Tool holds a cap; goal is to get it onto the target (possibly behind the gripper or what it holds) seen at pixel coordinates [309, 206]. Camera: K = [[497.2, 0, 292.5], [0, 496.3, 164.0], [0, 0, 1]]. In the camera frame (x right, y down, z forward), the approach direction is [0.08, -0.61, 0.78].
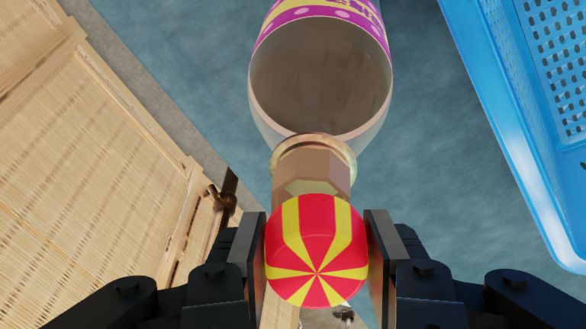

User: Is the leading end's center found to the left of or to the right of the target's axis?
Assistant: Right
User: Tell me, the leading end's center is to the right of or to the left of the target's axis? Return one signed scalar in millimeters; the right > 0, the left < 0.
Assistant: 2
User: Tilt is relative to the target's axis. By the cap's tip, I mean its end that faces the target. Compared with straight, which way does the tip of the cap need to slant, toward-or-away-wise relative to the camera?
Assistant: Toward the camera
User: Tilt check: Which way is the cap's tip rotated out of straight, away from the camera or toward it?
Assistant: The tip is rotated 10° away from the camera.
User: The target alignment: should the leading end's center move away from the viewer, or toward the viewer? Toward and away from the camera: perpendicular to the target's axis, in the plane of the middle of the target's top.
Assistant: Toward
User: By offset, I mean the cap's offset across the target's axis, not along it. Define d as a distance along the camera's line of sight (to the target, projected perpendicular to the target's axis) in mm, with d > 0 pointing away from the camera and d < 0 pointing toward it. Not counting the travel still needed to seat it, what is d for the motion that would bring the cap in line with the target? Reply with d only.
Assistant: -7
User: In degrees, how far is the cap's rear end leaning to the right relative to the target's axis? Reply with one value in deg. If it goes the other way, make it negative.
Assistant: 4
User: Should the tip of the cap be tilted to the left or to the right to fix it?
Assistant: The tip should be tilted to the right.
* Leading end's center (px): [315, 235]
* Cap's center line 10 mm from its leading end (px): [315, 255]
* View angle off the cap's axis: 36 deg
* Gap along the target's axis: 5 mm
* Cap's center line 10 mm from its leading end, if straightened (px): [313, 259]
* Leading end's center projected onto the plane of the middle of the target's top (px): [315, 223]
